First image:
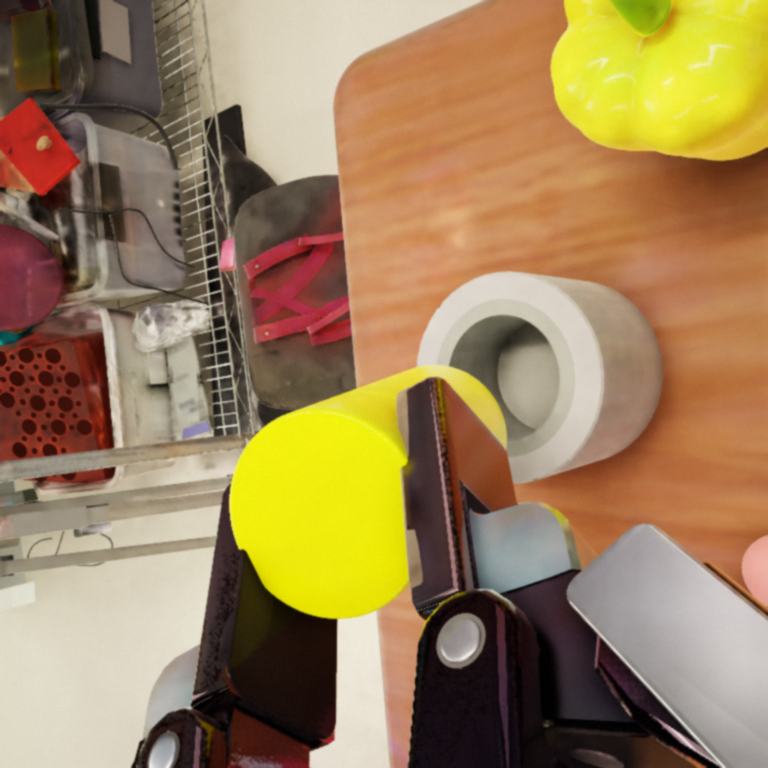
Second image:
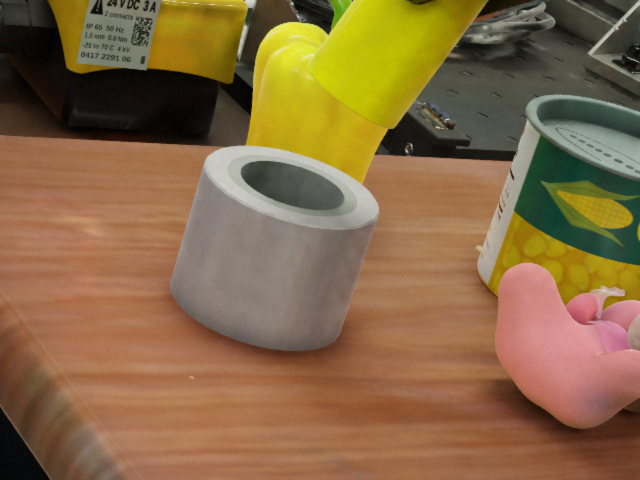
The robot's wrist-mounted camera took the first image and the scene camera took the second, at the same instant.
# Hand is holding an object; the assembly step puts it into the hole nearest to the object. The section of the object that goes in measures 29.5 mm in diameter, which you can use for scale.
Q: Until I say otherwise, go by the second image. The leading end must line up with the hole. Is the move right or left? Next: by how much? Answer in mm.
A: left, 8.1 mm
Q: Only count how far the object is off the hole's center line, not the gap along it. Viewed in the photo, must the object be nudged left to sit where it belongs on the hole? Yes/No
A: Yes
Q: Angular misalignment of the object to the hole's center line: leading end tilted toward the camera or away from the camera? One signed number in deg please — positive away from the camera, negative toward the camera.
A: -6
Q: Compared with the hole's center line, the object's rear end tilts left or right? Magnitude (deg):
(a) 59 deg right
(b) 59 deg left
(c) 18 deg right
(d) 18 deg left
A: c
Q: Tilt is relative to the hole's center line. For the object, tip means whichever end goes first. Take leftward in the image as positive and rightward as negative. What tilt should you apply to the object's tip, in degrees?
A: -18°
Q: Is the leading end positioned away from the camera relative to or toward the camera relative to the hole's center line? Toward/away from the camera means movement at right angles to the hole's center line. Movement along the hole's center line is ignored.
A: toward
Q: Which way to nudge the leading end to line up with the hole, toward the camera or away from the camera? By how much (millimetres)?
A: away, 7.2 mm
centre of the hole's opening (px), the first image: (501, 378)
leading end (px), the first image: (436, 435)
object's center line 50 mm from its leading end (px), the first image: (344, 499)
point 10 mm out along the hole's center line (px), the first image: (479, 380)
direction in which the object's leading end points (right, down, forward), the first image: [0.33, -0.12, 0.94]
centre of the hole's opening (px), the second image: (292, 185)
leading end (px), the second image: (350, 96)
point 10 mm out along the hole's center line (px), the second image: (302, 153)
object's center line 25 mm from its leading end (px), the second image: (403, 22)
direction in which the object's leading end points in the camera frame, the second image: [-0.57, 0.78, 0.26]
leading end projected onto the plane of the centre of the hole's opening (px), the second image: (317, 202)
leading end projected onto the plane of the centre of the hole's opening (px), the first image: (513, 421)
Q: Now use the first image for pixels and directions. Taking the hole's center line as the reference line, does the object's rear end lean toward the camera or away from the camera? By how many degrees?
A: toward, 18 deg
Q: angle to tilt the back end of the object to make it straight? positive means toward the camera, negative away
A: -18°
